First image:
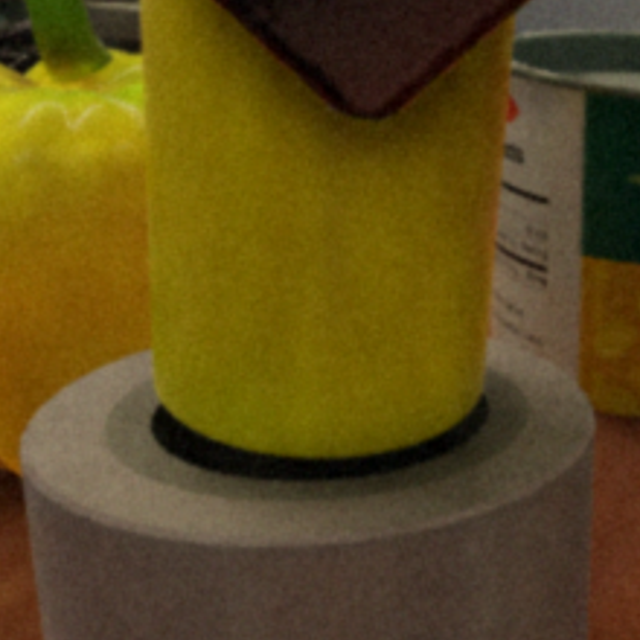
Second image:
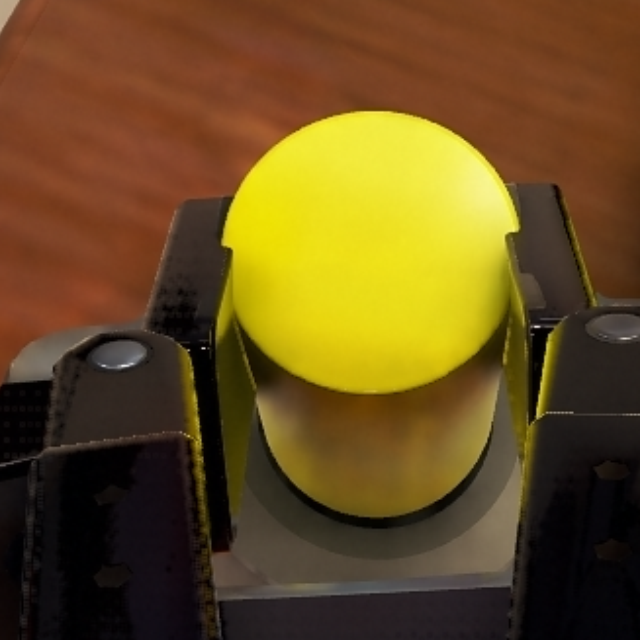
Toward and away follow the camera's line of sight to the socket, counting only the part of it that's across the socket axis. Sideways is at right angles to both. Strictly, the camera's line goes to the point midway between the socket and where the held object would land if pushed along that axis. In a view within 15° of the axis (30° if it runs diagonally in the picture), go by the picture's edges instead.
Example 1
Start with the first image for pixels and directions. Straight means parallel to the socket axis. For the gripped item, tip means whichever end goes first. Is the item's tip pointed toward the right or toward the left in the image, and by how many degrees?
Toward the left, 3°
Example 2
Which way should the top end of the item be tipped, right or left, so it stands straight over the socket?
It should be tipped left.
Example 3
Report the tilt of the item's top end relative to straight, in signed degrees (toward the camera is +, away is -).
+8°
